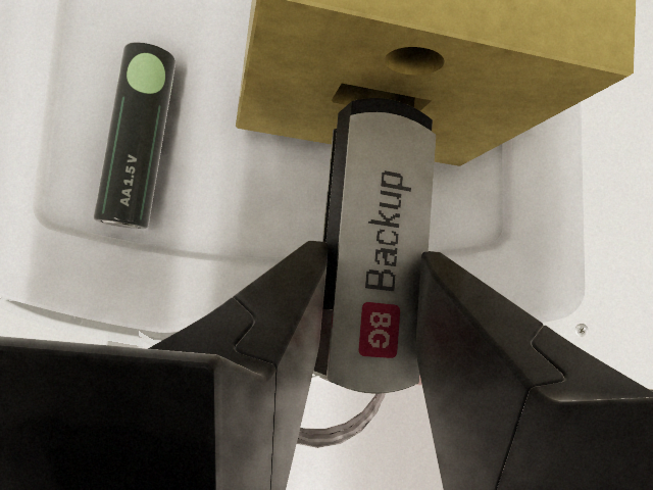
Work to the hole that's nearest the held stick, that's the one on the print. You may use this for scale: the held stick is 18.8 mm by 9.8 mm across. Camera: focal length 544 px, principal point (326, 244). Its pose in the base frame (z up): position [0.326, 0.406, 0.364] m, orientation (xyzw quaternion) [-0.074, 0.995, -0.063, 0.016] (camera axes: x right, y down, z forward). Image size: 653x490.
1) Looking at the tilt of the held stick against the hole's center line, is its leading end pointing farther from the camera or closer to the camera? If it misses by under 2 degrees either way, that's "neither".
neither

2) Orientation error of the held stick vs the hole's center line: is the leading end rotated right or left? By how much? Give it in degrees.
0.8 degrees left

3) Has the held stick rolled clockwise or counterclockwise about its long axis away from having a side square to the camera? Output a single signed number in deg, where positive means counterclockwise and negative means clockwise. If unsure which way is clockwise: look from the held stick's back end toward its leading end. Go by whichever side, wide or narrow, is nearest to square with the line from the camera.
-25.1

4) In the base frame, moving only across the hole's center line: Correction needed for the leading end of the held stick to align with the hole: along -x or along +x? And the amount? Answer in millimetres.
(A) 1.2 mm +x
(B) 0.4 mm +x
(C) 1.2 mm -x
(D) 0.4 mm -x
A

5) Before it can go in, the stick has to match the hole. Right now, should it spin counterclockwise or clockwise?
counterclockwise

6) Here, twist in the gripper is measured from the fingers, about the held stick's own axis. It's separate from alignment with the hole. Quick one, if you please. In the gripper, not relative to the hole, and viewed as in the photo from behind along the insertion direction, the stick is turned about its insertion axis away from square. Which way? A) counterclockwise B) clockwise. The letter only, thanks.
B

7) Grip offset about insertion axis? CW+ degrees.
+19.8°

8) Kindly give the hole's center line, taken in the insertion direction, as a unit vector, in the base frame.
[0.05, -1.00, 0.00]

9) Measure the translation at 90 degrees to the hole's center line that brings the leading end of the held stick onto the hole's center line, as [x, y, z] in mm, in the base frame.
[1.2, 0.1, -5.5]

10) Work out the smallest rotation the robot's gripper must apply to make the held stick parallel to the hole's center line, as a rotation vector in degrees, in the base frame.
[0, 0, -1]

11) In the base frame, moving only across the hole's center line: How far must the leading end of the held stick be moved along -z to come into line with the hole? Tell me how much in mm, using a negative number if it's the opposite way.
+5.5

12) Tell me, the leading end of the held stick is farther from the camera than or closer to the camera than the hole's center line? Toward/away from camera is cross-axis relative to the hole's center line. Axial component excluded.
Closer

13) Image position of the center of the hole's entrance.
(379, 101)

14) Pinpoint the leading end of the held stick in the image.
(386, 106)

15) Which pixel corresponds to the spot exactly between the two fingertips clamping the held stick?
(363, 270)

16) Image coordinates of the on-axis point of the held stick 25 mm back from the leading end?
(376, 225)

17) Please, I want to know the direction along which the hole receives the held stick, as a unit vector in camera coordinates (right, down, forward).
[0.10, -0.99, 0.13]

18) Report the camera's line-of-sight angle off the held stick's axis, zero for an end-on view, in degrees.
67.7

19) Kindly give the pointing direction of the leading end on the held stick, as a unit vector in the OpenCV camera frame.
[0.09, -0.99, 0.13]

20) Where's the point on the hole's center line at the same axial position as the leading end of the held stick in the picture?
(378, 115)

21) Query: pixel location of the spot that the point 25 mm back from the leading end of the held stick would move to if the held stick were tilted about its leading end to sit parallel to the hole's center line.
(374, 225)

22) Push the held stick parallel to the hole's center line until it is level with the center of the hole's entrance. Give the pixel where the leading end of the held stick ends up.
(387, 91)

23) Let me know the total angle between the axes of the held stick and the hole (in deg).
0.8
